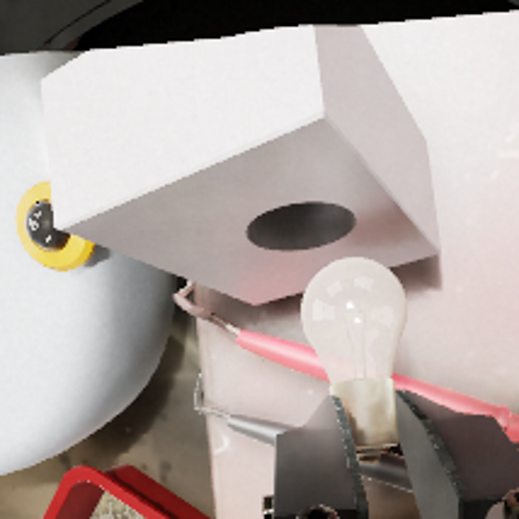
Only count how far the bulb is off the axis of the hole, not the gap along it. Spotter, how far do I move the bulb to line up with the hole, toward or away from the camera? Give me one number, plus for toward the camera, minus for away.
+4.5 mm
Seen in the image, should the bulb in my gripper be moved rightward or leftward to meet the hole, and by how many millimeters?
Leftward, 10.1 mm
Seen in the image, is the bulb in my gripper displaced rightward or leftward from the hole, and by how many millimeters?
Rightward, 10.1 mm
